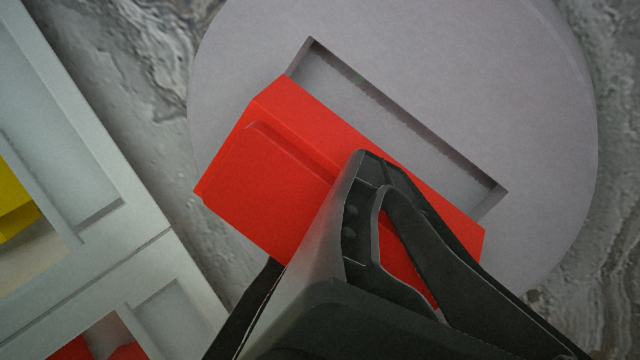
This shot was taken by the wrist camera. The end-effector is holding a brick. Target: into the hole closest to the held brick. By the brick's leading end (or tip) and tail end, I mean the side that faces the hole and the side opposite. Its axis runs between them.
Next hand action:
It's lined up and straight, so guide it straight in.
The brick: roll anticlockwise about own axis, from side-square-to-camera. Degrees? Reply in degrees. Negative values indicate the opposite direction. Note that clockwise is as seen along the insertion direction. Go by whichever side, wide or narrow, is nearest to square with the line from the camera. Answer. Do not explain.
-8
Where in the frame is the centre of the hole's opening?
(371, 158)
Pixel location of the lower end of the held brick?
(349, 193)
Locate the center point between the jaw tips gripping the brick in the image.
(336, 213)
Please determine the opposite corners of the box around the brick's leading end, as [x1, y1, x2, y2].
[225, 72, 486, 301]
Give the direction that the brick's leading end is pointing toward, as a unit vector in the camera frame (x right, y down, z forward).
[0.31, -0.44, 0.84]
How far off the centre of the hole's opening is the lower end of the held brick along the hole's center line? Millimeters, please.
19.0 mm
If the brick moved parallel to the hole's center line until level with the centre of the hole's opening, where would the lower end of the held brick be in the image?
(369, 162)
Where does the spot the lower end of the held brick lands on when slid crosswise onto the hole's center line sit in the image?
(352, 189)
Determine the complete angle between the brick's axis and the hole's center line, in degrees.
1
